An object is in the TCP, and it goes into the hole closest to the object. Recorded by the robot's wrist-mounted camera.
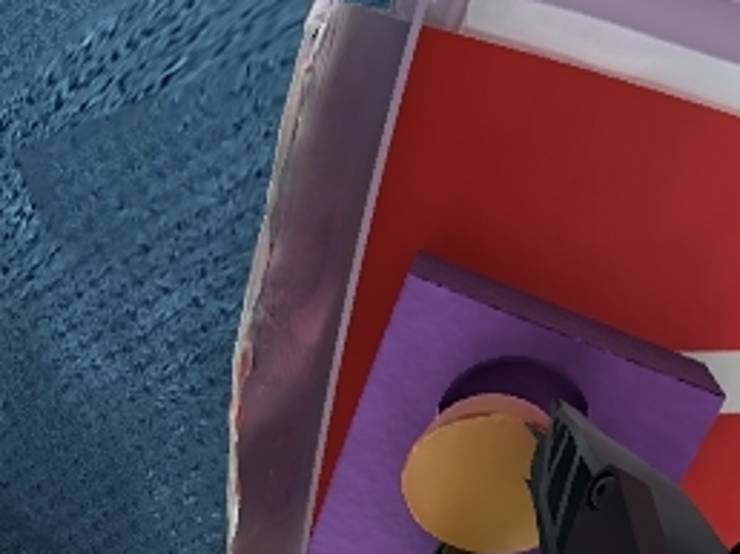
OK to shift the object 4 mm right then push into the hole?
No. Tilt the object's back end 2° right and 9° towards the camera, pivoting on its leading end. Then make that move, and guide it straight in.
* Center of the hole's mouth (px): [513, 429]
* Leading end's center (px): [495, 446]
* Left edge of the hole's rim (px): [434, 429]
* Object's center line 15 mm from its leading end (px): [492, 485]
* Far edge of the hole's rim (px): [513, 496]
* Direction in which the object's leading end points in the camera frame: [-0.04, -0.41, 0.91]
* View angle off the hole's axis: 26°
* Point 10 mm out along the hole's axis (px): [513, 447]
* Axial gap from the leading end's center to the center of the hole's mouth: 9 mm
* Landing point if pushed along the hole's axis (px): [495, 429]
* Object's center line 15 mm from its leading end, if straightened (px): [495, 477]
